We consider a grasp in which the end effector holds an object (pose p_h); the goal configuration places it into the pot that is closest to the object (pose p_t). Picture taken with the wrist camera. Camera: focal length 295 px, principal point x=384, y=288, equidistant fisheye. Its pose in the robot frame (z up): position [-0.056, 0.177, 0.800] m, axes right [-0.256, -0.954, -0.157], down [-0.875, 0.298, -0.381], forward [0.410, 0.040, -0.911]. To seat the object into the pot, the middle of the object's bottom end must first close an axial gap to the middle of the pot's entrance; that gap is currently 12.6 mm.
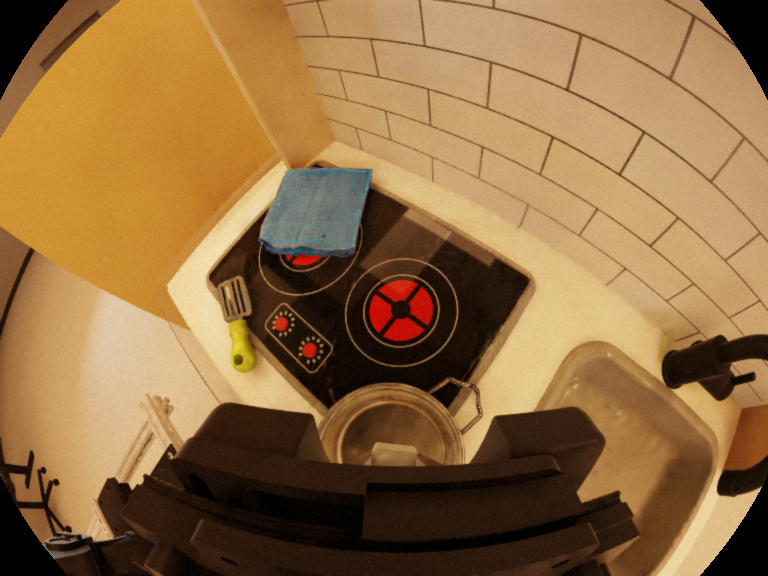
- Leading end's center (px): x=393, y=463
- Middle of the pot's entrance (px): x=385, y=459
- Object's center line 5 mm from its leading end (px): x=393, y=464
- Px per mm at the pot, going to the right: 1.6
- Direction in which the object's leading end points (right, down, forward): [0.04, 0.36, 0.93]
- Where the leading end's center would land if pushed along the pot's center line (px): x=395, y=459
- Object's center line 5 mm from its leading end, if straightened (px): x=392, y=464

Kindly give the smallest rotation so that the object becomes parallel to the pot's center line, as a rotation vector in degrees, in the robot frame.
[-6, 3, 0]

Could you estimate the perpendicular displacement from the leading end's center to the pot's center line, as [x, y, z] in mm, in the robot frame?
[1.5, 6.4, 0.0]

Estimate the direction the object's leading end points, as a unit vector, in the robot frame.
[0.06, 0.10, -0.99]

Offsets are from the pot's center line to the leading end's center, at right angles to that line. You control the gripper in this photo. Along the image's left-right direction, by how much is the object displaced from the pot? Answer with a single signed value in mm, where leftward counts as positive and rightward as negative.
-7 mm

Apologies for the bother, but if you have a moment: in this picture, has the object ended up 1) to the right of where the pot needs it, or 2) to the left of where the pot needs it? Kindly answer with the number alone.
1

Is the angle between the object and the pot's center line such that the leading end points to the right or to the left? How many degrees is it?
Left, 7 degrees

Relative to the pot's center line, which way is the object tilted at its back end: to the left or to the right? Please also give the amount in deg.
Right, 7 degrees

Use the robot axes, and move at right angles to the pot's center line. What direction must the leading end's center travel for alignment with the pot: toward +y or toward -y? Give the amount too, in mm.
+y, 6 mm
